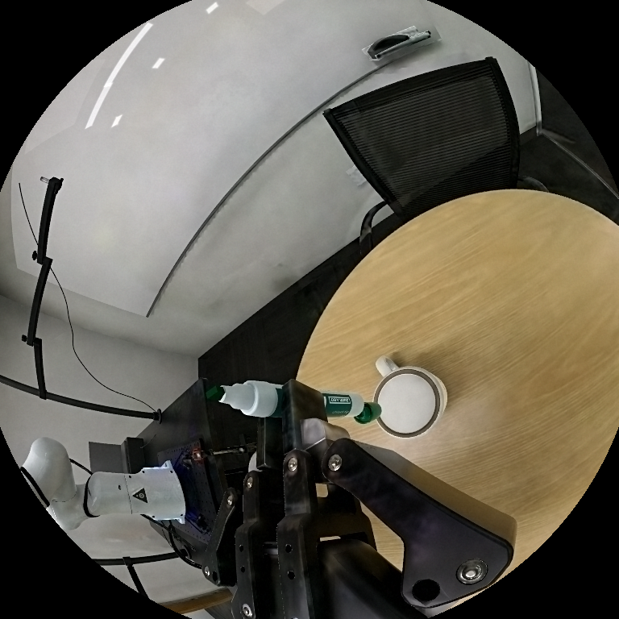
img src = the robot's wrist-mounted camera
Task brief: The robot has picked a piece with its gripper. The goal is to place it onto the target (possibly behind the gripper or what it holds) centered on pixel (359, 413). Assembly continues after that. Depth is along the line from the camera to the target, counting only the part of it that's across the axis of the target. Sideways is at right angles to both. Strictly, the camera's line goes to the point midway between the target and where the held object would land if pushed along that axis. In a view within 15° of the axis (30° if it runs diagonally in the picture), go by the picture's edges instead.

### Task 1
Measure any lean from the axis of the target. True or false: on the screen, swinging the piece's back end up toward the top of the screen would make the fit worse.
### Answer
True

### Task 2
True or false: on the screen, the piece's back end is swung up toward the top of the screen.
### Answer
True

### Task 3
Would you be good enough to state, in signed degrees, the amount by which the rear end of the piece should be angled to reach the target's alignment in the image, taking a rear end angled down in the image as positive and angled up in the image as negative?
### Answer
+3.8°

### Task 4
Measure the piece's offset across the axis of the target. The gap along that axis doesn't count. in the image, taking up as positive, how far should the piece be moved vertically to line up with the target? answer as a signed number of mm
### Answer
-8.2 mm

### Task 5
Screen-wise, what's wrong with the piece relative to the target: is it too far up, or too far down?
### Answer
It's too far up on the screen.

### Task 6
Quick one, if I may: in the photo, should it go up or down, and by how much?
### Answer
Down, 8.2 mm
